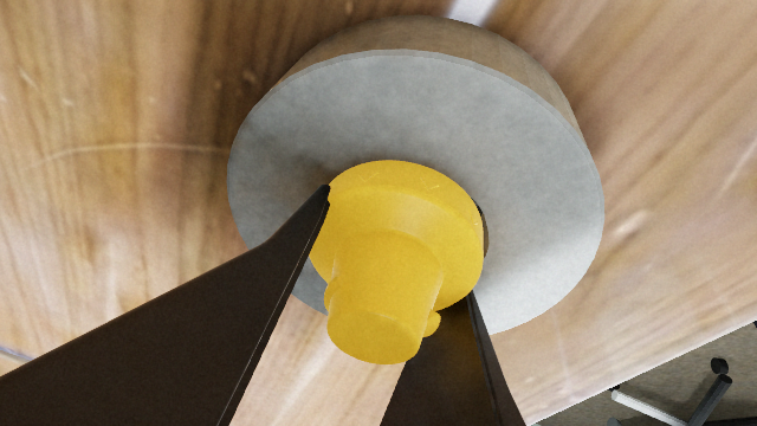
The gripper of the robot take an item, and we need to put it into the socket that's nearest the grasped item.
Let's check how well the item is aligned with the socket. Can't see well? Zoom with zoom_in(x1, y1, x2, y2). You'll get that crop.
zoom_in(260, 60, 570, 370)
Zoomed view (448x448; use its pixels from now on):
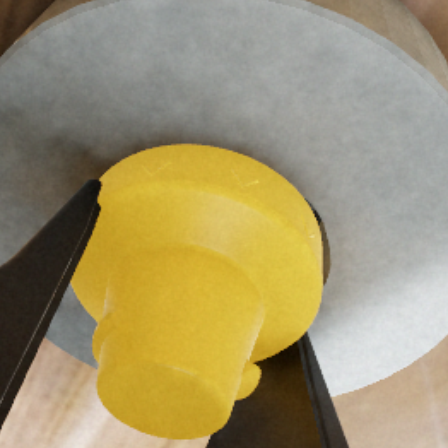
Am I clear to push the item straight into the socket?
Not yet. Move the item 1.1 mm right and 3.8 mm away from the camera. Then guide it straight in.
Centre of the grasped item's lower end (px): [198, 246]
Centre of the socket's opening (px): [202, 256]
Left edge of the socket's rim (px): [83, 230]
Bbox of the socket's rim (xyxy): [83, 152, 330, 336]
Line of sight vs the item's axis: 43°
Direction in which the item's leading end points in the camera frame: [0.19, -0.63, 0.75]
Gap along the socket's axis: 1.7 mm
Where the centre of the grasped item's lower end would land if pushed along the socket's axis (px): [200, 239]
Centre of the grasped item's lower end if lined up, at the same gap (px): [201, 263]
